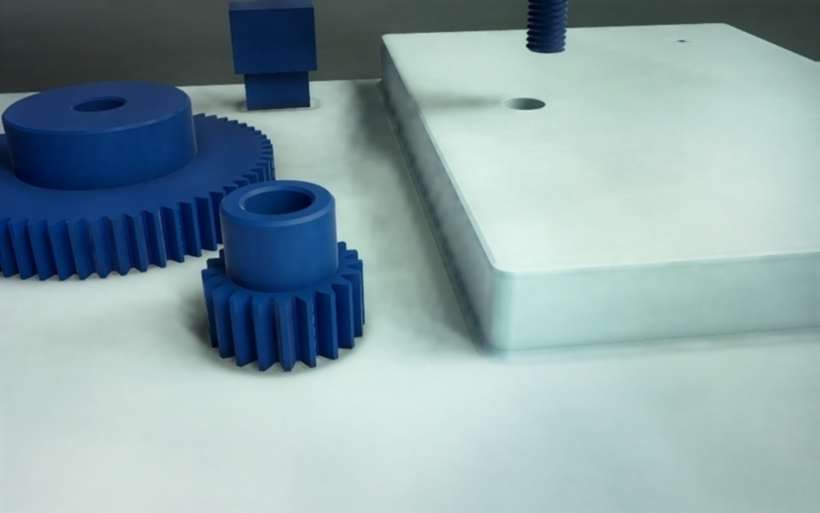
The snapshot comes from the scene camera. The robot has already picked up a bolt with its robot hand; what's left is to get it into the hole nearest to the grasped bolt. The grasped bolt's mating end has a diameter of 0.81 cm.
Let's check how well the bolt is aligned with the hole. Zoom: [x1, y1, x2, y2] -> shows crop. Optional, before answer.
[450, 0, 600, 150]
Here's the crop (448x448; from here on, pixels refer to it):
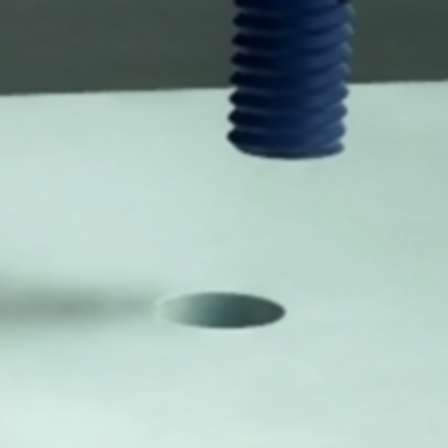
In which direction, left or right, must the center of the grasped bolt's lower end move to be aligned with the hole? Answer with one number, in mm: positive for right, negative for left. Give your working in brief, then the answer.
Bottom at (285, 146), hole at (219, 308)
Gap along the axis ≈ 11.5 mm
Pushed straight in, it lands at (274, 309)
Its miss has a component of 55.0 px right
Scale that way ≈ 14.22 px/mm
Offset = 55.0 / 14.22 = 3.9 mm
=> -3.9
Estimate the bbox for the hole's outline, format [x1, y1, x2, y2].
[155, 291, 283, 327]
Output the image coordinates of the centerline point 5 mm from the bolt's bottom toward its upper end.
(289, 72)
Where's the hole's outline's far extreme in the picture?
(221, 291)
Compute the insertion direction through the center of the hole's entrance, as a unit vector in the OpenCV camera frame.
[0.01, 0.90, 0.45]
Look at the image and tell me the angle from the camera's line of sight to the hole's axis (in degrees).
74
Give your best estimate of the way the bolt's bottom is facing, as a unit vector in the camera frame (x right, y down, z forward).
[0.01, 0.89, 0.46]
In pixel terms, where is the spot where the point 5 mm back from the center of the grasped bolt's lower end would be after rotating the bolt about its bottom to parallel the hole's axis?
(289, 72)
